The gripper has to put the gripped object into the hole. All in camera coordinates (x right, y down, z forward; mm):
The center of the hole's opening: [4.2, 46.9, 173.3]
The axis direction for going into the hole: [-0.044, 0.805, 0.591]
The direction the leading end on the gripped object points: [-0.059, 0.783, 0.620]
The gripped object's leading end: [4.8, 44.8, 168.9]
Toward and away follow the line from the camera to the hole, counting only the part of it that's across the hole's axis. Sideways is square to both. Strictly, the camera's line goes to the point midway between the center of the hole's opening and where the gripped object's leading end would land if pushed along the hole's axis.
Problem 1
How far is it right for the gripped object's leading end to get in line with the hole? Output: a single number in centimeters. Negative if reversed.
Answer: -0.1
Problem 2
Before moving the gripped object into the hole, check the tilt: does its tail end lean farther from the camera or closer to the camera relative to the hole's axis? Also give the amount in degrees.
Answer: 2 degrees closer
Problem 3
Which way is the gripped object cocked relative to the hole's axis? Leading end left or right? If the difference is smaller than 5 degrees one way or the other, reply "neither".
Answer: neither
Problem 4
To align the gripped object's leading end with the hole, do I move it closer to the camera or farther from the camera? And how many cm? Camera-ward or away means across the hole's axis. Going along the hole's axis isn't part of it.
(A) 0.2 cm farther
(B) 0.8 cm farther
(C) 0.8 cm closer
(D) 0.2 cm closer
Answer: A
